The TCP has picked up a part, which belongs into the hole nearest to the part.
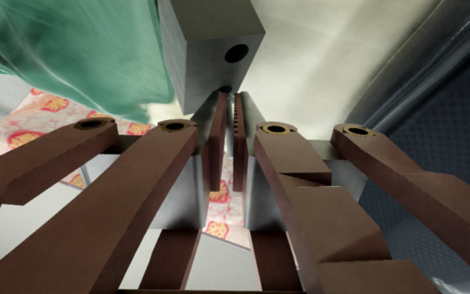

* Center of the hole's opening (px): (223, 91)
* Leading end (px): (226, 96)
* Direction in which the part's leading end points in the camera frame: [-0.12, -0.97, 0.20]
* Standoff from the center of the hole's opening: 4.6 mm
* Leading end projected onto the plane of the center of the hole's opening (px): (223, 89)
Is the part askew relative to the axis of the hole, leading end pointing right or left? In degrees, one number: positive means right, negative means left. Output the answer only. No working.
15
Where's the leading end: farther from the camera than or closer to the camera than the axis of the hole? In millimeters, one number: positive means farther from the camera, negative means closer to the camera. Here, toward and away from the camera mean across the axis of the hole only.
-2.3
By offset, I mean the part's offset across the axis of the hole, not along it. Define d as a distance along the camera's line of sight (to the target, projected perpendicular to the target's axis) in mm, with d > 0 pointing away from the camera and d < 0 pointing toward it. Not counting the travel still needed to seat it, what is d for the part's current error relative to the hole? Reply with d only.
-2.3
